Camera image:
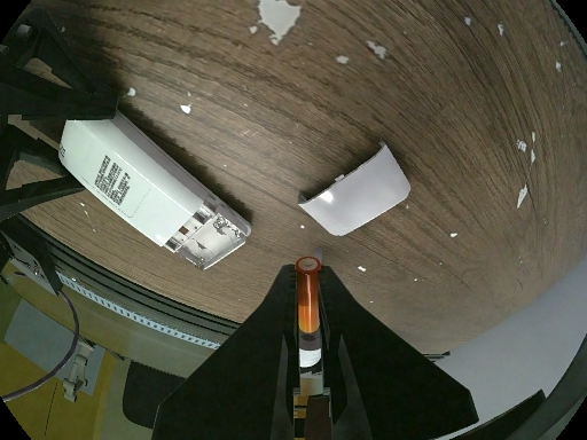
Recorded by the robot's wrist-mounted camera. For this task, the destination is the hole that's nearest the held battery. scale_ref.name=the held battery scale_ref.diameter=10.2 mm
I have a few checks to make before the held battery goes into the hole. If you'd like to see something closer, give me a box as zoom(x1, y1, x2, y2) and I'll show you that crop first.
zoom(250, 260, 370, 380)
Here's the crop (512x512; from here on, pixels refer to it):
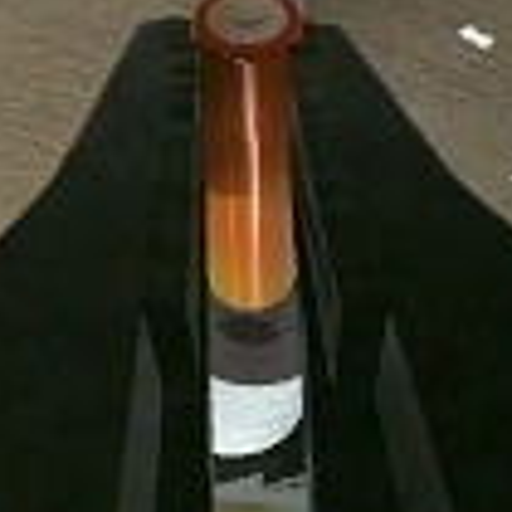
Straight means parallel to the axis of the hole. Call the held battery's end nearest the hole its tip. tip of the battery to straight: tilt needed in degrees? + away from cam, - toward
+10°
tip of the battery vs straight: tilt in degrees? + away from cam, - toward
-10°
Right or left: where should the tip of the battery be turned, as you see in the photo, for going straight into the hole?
left
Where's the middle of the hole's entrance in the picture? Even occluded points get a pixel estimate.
[252, 302]
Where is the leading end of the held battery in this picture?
[251, 278]
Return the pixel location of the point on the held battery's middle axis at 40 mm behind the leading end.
[247, 43]
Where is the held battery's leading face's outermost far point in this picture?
[258, 245]
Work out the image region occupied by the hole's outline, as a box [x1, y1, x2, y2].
[208, 263, 296, 342]
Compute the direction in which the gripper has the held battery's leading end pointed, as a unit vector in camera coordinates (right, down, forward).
[0.05, 0.86, 0.51]
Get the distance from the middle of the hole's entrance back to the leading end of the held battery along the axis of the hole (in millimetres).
3.5 mm
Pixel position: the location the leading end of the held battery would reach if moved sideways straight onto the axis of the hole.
[255, 292]
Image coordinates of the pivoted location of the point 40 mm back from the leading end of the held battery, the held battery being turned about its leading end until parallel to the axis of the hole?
[284, 105]
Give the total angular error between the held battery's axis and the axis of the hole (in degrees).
12°
